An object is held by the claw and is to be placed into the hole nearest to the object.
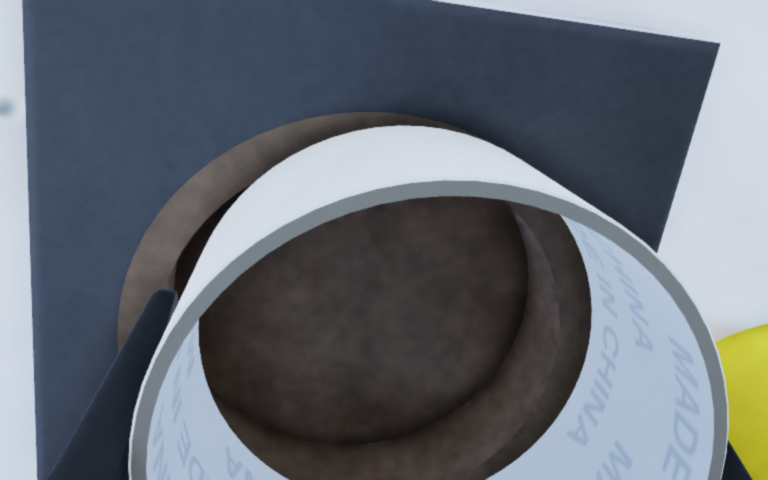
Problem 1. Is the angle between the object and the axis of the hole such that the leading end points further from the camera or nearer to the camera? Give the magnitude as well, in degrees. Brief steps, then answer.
Leading end at (399, 335)
30 mm back along its center line: (422, 415)
If it were straight, that would be at (425, 430)
The difference has a component of 15.1 px nearer to the camera
At about 5.34 px/mm, that's 15.1 / 5.34 = 2.8 mm
Its rear end leans asin(2.8 / 30) = 5° that way, so its leading end points further from the camera
So: further, 5°

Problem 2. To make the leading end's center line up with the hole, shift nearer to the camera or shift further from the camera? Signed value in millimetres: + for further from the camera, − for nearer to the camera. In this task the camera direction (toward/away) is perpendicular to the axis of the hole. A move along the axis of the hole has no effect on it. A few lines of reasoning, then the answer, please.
Leading end at (399, 335), hole at (364, 347)
Gap along the axis ≈ 7.7 mm
Pushed straight in, it lands at (394, 316)
Its miss has a component of 23.9 px nearer to the camera
Scale that way ≈ 4.29 px/mm
Offset = 23.9 / 4.29 = 5.6 mm
So: 5.6

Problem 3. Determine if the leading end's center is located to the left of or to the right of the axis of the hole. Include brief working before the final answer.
Leading end at (399, 335), hole at (364, 347)
Gap along the axis ≈ 7.7 mm
Pushed straight in, it lands at (394, 316)
Its miss has a component of 36.6 px to the right
Scale that way ≈ 4.91 px/mm
Offset = 36.6 / 4.91 = 7.5 mm
So: right
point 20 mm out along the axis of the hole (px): (373, 404)
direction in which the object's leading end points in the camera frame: [-0.10, -0.28, 0.95]
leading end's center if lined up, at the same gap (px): (367, 367)
